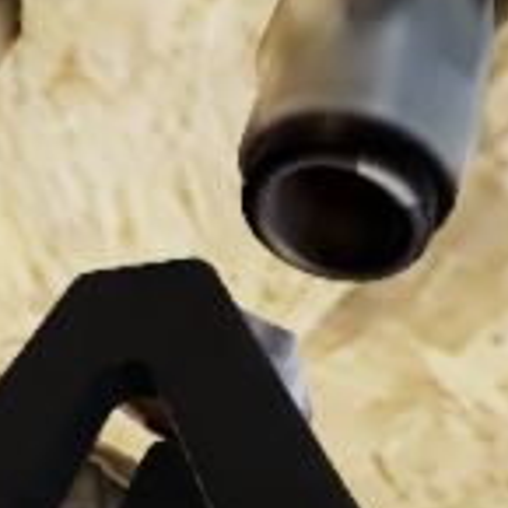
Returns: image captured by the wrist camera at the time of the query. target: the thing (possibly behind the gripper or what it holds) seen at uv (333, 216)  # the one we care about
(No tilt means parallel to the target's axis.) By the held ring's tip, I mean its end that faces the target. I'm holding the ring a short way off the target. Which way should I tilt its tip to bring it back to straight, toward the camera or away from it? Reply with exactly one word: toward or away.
away
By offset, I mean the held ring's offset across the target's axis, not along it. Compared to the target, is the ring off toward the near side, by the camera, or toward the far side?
Toward the far side, 14.5 mm.
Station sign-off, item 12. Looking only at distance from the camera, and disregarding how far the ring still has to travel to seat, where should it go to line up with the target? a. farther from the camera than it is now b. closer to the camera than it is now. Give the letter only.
b
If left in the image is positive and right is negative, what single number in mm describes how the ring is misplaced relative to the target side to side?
+9.5 mm
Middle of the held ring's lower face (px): (194, 359)
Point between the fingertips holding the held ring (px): (178, 363)
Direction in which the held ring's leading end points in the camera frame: [0.33, -0.67, 0.66]
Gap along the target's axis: 14.1 mm
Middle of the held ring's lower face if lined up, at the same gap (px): (305, 311)
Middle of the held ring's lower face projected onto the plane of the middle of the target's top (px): (227, 268)
